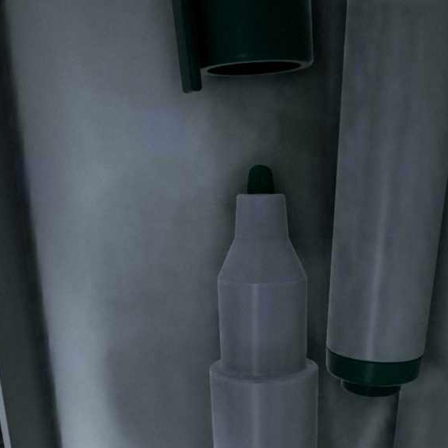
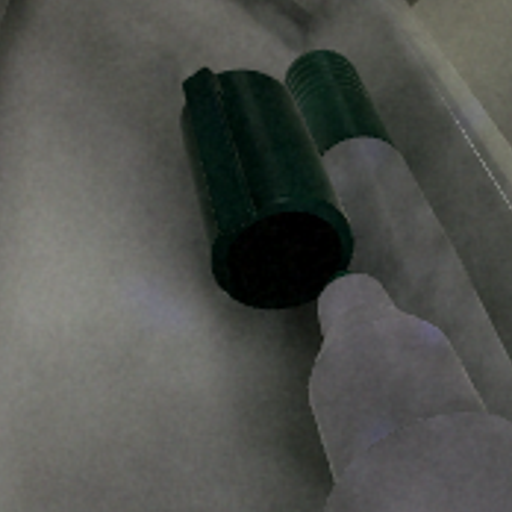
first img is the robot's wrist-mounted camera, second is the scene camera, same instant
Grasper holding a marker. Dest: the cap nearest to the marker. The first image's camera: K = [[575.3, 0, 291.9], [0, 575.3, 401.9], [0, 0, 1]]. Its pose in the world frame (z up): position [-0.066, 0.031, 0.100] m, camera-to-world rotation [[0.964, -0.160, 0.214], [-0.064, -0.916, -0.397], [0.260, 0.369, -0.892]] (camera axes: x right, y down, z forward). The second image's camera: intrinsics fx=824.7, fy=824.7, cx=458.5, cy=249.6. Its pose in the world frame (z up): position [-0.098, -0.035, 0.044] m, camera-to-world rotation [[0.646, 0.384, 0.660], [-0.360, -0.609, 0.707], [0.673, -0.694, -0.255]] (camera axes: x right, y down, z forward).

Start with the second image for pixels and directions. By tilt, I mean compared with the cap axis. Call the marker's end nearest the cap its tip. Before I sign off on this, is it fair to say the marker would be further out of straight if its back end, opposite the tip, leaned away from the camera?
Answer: No
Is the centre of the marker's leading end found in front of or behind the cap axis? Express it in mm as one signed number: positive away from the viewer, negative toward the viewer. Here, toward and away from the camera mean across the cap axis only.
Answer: -5.9
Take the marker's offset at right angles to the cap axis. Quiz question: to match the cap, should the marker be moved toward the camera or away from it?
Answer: Away from it
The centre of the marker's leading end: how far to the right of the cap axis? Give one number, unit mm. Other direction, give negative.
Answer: +5.0
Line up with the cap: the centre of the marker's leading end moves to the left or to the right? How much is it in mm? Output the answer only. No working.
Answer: Left, 5.0 mm
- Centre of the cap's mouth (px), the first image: (254, 68)
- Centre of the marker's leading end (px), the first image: (260, 164)
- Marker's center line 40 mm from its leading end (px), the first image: (265, 423)
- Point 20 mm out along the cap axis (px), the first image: (265, 210)
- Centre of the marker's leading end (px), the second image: (341, 279)
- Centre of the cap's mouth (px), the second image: (286, 258)
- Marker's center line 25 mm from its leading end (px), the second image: (412, 447)
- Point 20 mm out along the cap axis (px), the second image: (325, 377)
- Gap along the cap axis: 13.0 mm
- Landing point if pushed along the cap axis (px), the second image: (313, 208)
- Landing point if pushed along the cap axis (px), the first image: (252, 61)
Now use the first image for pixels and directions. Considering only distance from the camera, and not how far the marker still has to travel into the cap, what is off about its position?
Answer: It is too close to the camera
